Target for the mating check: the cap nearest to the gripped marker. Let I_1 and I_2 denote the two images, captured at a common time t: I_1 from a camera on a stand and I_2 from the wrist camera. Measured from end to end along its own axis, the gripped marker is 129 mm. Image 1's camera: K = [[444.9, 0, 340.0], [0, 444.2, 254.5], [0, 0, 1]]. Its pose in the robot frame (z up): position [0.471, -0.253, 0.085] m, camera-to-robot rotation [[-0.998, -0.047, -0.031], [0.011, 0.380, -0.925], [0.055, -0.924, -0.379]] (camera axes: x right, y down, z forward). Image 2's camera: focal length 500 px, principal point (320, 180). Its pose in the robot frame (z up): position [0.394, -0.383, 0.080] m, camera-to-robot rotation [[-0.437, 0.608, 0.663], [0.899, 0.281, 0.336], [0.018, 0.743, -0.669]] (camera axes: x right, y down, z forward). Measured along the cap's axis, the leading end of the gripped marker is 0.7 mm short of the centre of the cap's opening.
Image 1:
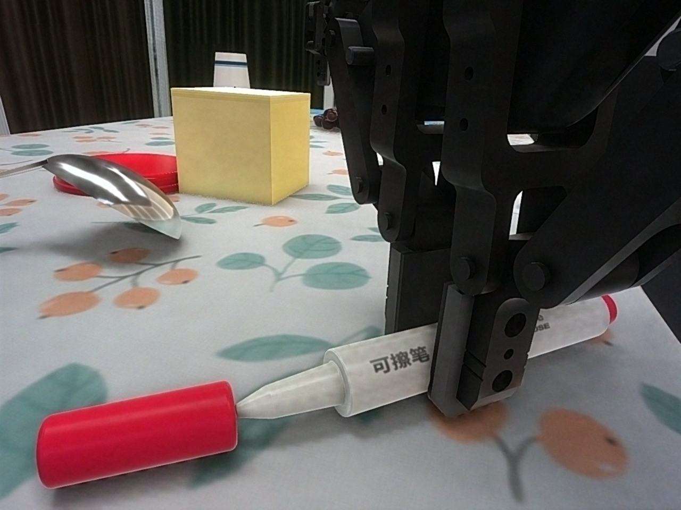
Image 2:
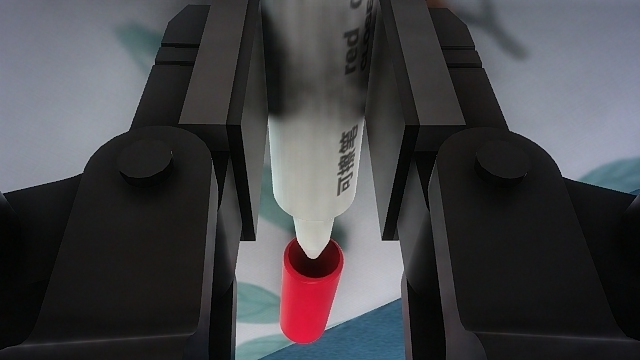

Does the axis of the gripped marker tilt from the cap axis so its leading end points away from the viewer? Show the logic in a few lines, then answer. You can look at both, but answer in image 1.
Leading end at (235, 411)
50 mm back along its center line: (413, 361)
If it were straight, that would be at (420, 373)
The difference has a component of 3.6 px away from the viewer
At about 1.68 px/mm, that's 3.6 / 1.68 = 2.1 mm
Its back end leans asin(2.1 / 50) = 2° that way, so its leading end points toward the viewer
Final answer: no
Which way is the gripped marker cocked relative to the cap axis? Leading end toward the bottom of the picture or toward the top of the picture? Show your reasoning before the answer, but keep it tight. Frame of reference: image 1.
Leading end at (235, 411)
50 mm back along its center line: (413, 361)
If it were straight, that would be at (420, 373)
The difference has a component of 13.6 px toward the top of the picture
At about 3.74 px/mm, that's 13.6 / 3.74 = 3.6 mm
Its back end leans asin(3.6 / 50) = 4° that way, so its leading end points toward the bottom of the picture
Final answer: down
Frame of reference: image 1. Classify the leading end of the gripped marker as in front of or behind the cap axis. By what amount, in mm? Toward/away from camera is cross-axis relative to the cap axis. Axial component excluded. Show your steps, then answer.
Image 1: leading end at (235, 411), cap at (232, 413)
Image 2: leading end at (312, 254), cap at (314, 255)
Let g be the gap along the axis, d the offset away from image 1's camera, and s the offset downward in image 1
s ≈ -0.3 mm
In image 1 it looks 0.7 mm out along the axis: 1.0 g - 0.08 d = 0.7
In image 2 it looks -0.4 mm across the axis (right is positive): -0.84 d + 0.54 s = -0.4
Solving: g = 0.7 mm, d = 0.3 mm
Final answer: behind, 0.3 mm
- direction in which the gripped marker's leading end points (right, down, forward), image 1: [-0.90, 0.14, -0.40]
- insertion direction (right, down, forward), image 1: [-0.93, 0.09, -0.34]
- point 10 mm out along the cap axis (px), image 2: (318, 232)
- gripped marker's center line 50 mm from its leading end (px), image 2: (316, 102)
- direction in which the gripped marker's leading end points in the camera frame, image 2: [-0.02, 0.65, 0.76]
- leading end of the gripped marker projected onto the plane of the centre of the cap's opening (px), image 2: (312, 255)
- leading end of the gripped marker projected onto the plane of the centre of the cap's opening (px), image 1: (232, 411)
